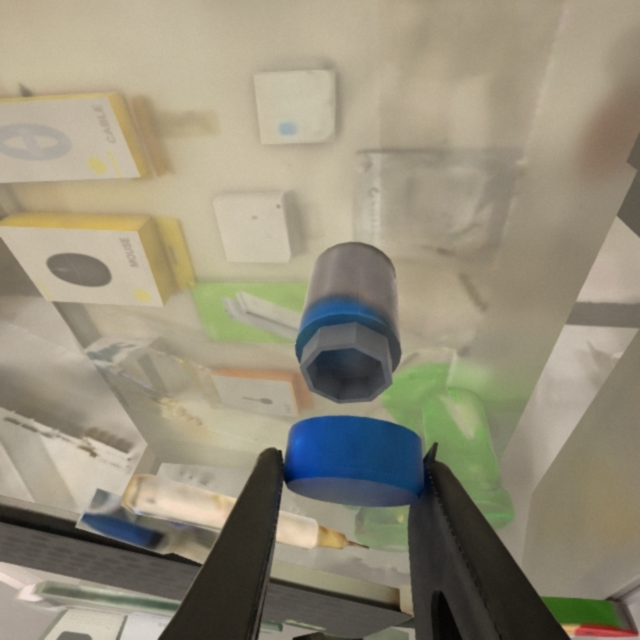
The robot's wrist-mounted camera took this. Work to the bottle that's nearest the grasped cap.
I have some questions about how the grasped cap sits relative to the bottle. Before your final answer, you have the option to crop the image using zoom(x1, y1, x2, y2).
zoom(220, 270, 480, 530)
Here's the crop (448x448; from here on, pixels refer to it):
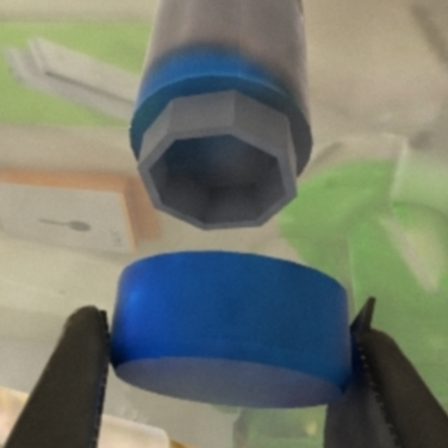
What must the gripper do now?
Swing the grasped cap's rear end 14° toward the viewer, pivoting on its leading end. Shift the grasped cap 3 mm to the left and 2 mm toward the viewer. Then push it straight on.
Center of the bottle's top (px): [216, 182]
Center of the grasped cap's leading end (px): [231, 293]
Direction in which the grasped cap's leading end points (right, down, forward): [0.10, -0.82, 0.57]
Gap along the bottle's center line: 14 mm
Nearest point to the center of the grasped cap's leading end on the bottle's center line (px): [209, 279]
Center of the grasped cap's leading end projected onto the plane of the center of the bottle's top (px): [235, 196]
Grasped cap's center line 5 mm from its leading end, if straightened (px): [229, 334]
